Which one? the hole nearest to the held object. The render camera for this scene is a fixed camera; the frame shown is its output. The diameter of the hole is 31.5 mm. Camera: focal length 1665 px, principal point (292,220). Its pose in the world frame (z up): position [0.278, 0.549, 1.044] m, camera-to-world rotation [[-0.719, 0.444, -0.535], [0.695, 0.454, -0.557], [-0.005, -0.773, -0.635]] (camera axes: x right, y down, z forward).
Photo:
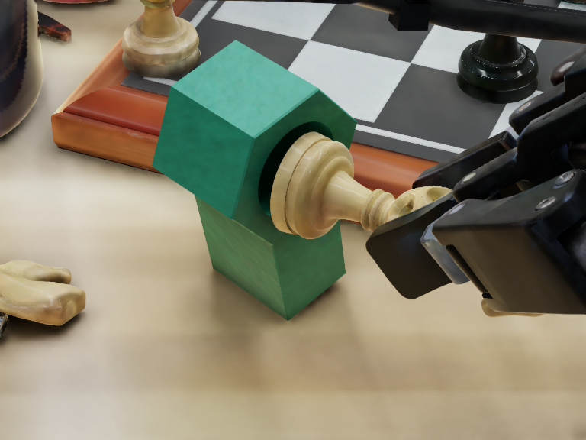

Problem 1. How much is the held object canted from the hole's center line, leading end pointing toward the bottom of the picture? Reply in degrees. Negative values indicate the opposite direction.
11
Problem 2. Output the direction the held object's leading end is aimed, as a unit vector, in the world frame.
[0.20, -0.98, -0.05]
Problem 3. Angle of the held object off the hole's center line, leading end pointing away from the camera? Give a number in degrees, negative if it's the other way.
-6
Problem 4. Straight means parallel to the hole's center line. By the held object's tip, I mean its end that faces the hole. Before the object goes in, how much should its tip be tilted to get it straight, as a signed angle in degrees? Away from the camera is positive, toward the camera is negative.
+6°
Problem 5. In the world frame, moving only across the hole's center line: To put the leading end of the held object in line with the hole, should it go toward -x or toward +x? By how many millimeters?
2 mm -x
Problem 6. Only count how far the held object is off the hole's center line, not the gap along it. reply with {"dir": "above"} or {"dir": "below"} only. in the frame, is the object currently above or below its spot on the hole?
{"dir": "below"}
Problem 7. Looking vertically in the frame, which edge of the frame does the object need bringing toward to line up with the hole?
The top edge
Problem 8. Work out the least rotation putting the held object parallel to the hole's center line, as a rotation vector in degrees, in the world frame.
[-3, 0, -12]
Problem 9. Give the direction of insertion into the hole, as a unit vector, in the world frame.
[0.00, -1.00, 0.00]
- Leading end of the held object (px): (299,182)
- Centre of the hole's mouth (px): (296,170)
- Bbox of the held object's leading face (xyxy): [270, 131, 328, 231]
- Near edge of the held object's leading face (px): (278,167)
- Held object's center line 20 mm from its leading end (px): (357,203)
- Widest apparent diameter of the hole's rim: 107 px
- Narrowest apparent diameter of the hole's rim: 61 px
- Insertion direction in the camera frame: [-0.70, -0.45, 0.56]
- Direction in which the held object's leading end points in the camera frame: [-0.83, -0.32, 0.46]
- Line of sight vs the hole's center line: 55 degrees
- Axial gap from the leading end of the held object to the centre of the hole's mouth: 3 mm
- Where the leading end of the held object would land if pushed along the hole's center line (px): (292,177)
